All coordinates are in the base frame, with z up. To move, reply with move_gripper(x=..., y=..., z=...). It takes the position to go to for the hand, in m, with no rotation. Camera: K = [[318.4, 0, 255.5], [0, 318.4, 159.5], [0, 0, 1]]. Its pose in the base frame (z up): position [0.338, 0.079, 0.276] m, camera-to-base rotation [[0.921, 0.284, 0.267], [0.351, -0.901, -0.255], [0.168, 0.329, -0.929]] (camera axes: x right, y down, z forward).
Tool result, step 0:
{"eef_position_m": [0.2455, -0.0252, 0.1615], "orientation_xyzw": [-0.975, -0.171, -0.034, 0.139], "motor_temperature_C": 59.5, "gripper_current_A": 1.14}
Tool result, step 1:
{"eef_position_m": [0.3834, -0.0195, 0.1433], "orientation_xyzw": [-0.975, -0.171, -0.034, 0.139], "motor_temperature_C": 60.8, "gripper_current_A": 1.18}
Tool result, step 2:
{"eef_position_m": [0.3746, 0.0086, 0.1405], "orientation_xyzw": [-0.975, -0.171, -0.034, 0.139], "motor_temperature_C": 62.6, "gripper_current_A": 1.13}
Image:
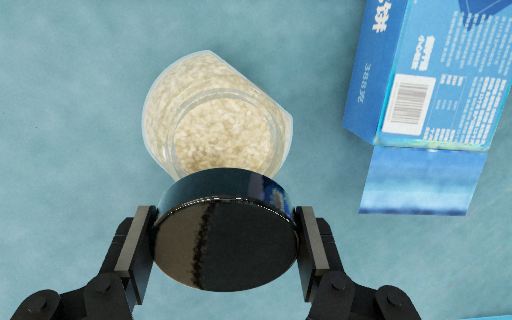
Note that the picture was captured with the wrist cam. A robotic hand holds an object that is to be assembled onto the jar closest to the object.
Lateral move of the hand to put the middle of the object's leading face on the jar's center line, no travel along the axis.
move_gripper(x=0.3664, y=0.0356, z=0.1405)
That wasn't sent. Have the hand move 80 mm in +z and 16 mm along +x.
move_gripper(x=0.3906, y=0.0086, z=0.2205)
